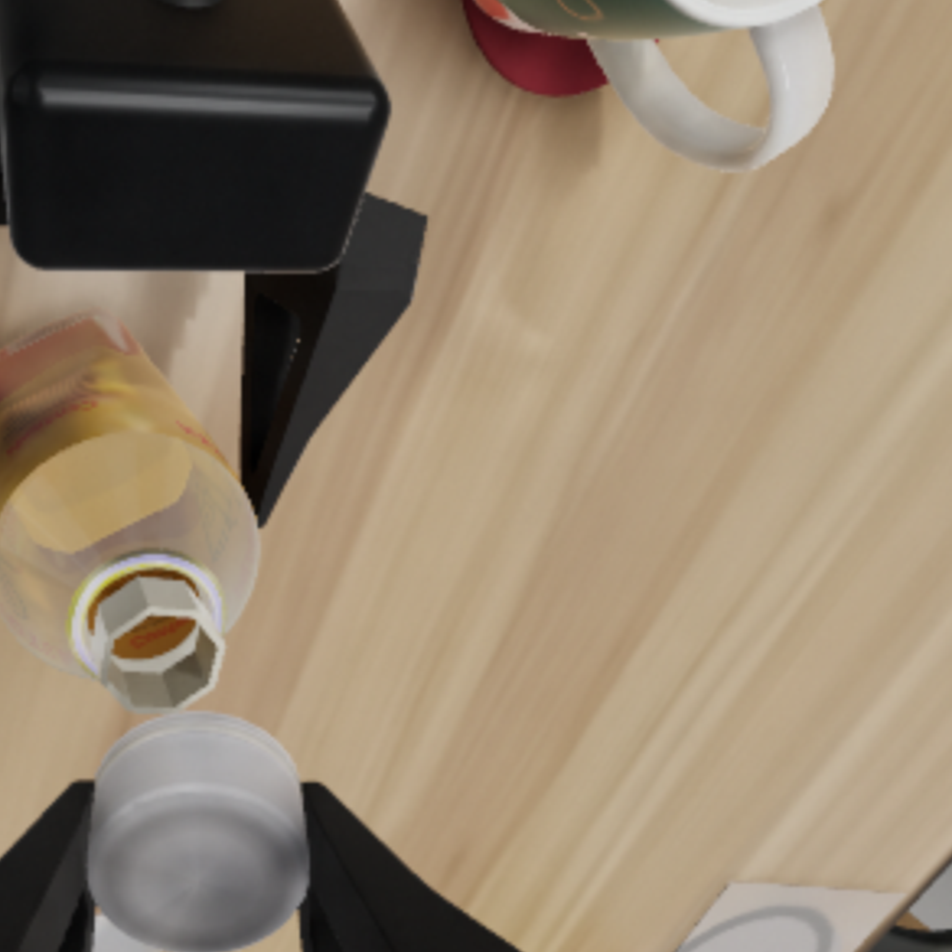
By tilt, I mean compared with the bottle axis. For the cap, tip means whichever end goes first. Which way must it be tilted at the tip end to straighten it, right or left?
left
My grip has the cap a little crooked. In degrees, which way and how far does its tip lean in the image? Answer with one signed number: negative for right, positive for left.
-11°
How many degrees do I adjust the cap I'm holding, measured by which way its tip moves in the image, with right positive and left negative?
-11°
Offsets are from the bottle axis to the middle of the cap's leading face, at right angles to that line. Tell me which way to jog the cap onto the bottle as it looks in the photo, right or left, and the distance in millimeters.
Right, 2.1 millimeters
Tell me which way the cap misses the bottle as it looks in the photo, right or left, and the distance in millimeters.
Left, 2.1 millimeters
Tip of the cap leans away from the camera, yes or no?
Yes
